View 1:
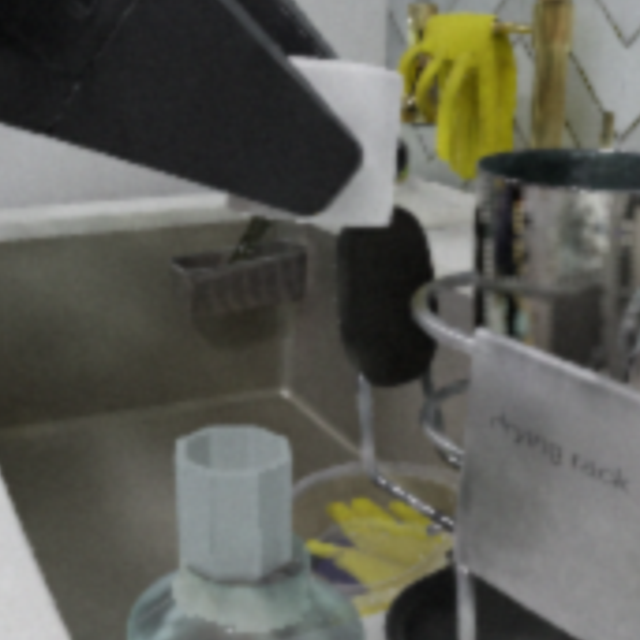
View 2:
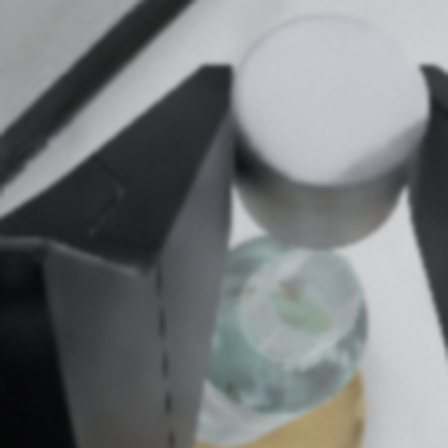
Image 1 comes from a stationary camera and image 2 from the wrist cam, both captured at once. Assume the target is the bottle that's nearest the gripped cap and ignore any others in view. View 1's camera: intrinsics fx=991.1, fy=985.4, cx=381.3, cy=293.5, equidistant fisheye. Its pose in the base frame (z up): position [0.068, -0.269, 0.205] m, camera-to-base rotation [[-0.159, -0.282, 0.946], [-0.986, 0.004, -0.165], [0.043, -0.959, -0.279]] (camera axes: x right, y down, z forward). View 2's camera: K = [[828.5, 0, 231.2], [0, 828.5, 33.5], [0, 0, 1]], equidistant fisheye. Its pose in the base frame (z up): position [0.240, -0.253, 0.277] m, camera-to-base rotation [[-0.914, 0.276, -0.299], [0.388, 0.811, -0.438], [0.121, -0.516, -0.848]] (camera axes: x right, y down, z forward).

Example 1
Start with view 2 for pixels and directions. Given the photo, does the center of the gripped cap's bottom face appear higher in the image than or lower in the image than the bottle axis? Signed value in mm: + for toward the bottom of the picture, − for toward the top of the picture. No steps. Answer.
-8.7
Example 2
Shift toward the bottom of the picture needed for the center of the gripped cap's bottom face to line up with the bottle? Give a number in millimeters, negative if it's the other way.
8.7
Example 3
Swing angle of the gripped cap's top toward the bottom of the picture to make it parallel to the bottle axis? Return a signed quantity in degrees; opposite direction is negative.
2
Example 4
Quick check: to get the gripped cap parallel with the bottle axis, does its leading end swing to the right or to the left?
left
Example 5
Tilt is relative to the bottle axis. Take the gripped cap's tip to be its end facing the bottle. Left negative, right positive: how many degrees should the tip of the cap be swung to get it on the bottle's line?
-9°
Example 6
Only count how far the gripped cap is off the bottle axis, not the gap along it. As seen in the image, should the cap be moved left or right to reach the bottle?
Right
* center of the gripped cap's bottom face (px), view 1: [307, 216]
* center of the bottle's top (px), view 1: [232, 449]
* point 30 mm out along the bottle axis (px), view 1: [231, 251]
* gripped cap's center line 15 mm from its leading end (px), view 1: [318, 109]
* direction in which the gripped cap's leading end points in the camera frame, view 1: [-0.11, 0.98, 0.14]
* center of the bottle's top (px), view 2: [313, 293]
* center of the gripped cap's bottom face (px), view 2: [319, 169]
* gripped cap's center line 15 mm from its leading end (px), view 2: [327, 118]
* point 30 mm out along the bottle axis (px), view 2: [360, 242]
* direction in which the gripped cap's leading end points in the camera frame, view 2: [0.03, 0.54, 0.84]
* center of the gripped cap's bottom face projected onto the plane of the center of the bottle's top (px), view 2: [275, 243]
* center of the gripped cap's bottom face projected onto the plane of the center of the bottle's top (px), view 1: [302, 441]
